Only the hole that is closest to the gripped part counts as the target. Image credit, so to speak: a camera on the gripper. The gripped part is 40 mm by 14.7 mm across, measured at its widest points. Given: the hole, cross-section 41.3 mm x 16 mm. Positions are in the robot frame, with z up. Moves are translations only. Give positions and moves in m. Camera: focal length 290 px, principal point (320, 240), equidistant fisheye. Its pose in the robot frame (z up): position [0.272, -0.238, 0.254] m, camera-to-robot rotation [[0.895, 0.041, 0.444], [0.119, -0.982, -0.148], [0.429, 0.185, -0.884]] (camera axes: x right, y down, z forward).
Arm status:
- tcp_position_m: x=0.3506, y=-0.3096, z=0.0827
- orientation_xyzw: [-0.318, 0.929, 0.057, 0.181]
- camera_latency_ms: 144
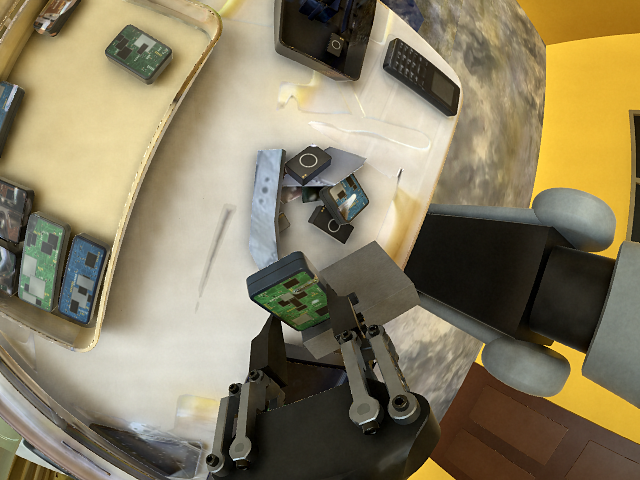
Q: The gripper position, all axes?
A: x=0.3506, y=-0.3096, z=0.0827
